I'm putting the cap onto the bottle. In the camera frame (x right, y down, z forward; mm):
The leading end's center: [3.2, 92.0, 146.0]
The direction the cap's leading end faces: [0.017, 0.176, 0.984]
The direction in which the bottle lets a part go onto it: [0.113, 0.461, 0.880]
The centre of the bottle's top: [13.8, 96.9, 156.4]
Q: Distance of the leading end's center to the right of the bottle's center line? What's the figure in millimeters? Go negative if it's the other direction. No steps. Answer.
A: -9.3
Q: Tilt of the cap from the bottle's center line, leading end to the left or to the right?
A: left
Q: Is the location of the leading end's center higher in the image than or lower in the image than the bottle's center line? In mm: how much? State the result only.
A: lower, 0.5 mm
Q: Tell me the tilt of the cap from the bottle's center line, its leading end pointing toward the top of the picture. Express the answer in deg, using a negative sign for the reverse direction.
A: 18
